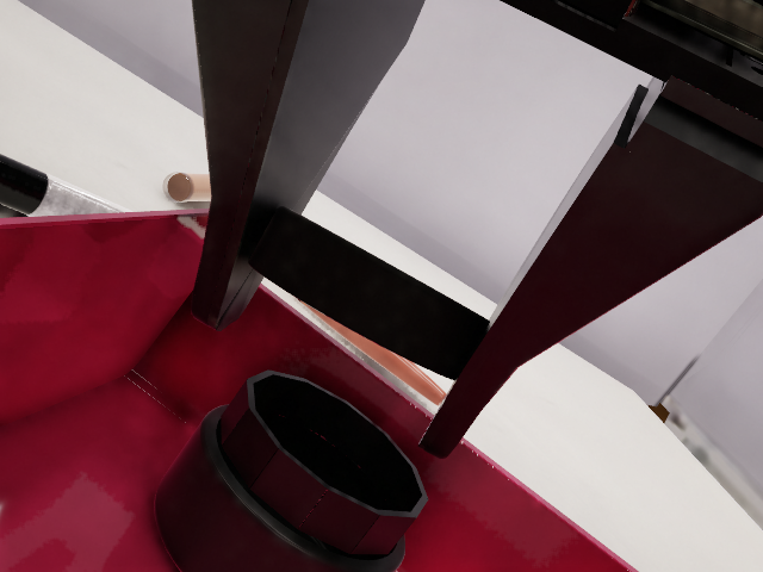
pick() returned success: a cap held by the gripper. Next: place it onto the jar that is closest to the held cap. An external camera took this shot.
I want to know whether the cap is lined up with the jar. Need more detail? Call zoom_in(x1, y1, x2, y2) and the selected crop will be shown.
zoom_in(90, 120, 510, 540)
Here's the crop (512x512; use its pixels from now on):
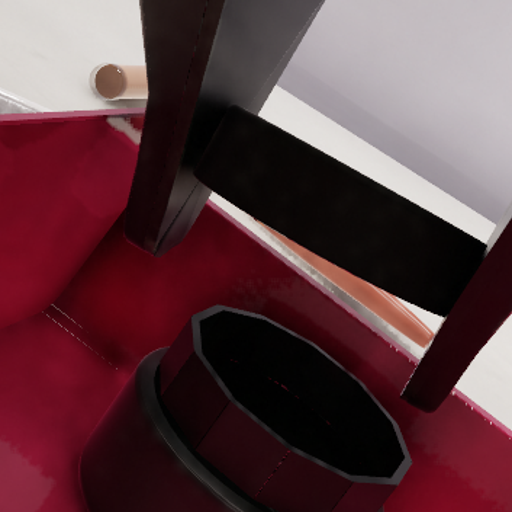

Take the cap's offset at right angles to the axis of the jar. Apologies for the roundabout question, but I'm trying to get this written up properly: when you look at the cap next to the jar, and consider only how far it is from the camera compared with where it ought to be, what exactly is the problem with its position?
It's too far from the camera

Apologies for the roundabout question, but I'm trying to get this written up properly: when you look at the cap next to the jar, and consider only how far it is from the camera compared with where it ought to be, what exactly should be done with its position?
Move it closer to the camera

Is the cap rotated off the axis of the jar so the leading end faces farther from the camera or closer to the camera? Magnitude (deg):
Closer, 11 degrees

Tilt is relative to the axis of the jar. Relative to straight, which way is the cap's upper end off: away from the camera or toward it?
Its upper end is off away from the camera.

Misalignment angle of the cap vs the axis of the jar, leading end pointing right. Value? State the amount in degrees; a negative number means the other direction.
+7

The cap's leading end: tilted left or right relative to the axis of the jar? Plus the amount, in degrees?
Right, 7 degrees

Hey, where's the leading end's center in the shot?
(322, 246)

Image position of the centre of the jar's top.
(303, 390)

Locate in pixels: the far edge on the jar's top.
(326, 352)

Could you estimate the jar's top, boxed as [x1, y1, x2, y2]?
[191, 306, 410, 484]

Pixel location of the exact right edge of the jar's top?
(411, 469)

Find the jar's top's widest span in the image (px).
264 px

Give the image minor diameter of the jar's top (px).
98 px

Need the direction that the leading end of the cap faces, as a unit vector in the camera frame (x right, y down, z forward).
[-0.49, 0.87, 0.02]

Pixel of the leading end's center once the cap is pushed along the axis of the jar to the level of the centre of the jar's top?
(259, 334)

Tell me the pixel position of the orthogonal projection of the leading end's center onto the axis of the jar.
(370, 298)

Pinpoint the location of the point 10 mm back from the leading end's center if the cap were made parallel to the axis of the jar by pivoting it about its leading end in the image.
(358, 197)

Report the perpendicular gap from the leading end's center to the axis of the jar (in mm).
14 mm

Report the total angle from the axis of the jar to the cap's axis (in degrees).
13 degrees
